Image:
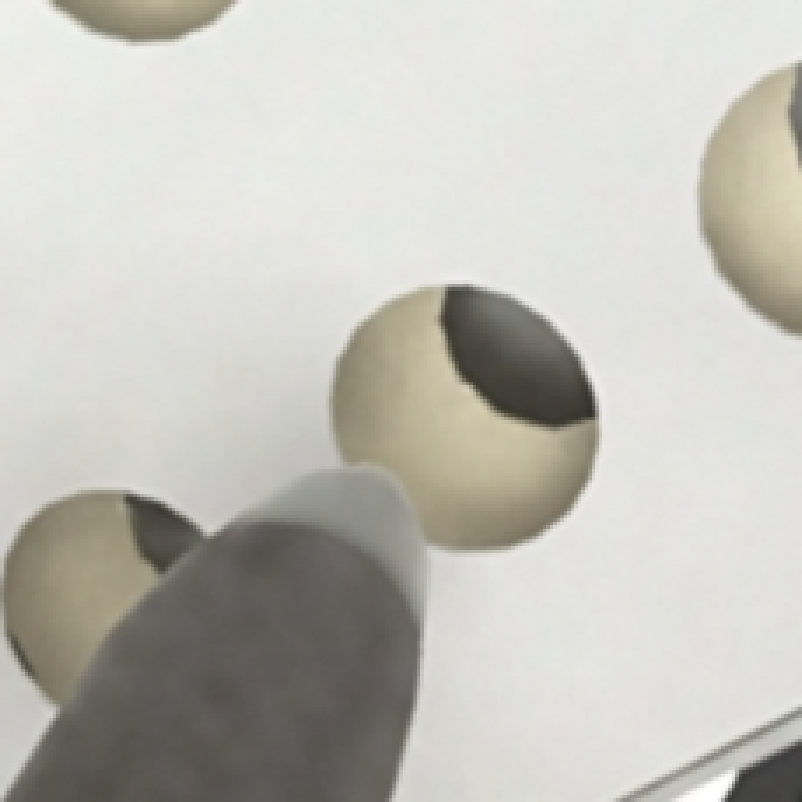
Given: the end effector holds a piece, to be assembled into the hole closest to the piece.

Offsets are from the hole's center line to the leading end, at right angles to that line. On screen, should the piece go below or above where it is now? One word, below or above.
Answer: below
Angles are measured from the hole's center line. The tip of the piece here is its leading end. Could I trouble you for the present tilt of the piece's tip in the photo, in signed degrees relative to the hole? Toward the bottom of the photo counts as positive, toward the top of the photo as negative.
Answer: -2°
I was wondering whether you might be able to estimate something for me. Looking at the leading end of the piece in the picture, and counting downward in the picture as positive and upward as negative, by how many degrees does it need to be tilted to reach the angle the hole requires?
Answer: +2°
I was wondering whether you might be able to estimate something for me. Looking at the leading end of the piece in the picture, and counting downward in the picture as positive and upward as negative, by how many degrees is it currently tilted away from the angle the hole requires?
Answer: -2°
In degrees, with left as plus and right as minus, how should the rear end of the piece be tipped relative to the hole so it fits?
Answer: +5°
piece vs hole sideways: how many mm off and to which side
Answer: 2.5 mm, right
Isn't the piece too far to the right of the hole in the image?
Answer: Yes
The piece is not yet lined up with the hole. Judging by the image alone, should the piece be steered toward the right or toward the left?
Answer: Toward the left
